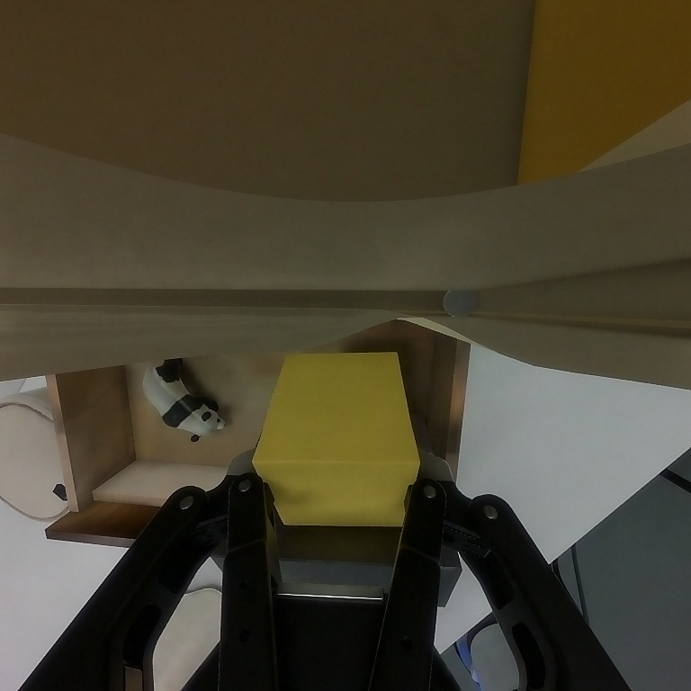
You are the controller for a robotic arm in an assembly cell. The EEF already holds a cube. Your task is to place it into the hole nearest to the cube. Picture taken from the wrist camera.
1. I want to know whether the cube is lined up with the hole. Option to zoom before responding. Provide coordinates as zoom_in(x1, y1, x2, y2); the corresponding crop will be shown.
zoom_in(220, 370, 450, 600)
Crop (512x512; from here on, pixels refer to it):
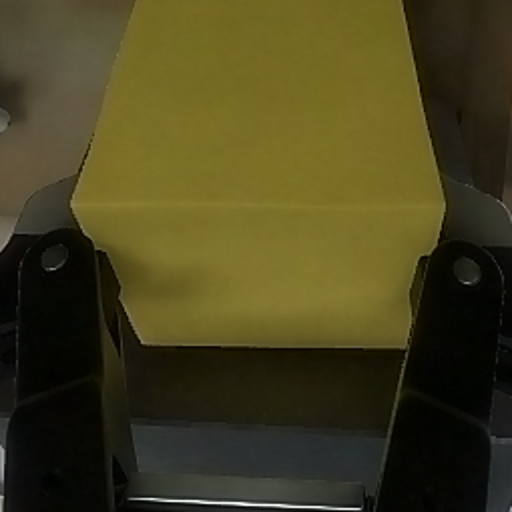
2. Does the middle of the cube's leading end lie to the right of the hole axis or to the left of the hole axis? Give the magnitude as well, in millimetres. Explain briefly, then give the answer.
Leading end at (278, 214), hole at (288, 220)
Gap along the axis ≈ 2.9 mm
Pushed straight in, it lands at (278, 221)
Its miss has a component of 9.9 px left
Scale that way ≈ 3.8 px/mm
Offset = 9.9 / 3.8 = 2.6 mm
=> left, 2.6 mm
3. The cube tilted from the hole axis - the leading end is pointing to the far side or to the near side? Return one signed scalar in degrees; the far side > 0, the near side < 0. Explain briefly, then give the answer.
Leading end at (278, 214)
50 mm back along its center line: (266, 91)
If it were straight, that would be at (266, 75)
The difference has a component of 16.1 px to the near side
At about 3.43 px/mm, that's 16.1 / 3.43 = 4.7 mm
Its rear end leans asin(4.7 / 50) = 5° that way, so its leading end points to the far side
=> 5
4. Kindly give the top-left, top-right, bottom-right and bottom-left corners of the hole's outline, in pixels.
(194, 124), (394, 127), (426, 360), (143, 348)
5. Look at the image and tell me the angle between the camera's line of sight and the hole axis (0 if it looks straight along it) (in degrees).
33 deg
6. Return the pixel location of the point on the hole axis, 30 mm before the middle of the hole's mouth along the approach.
(283, 145)
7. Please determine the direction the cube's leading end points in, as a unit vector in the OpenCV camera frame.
[0.05, 0.79, 0.61]
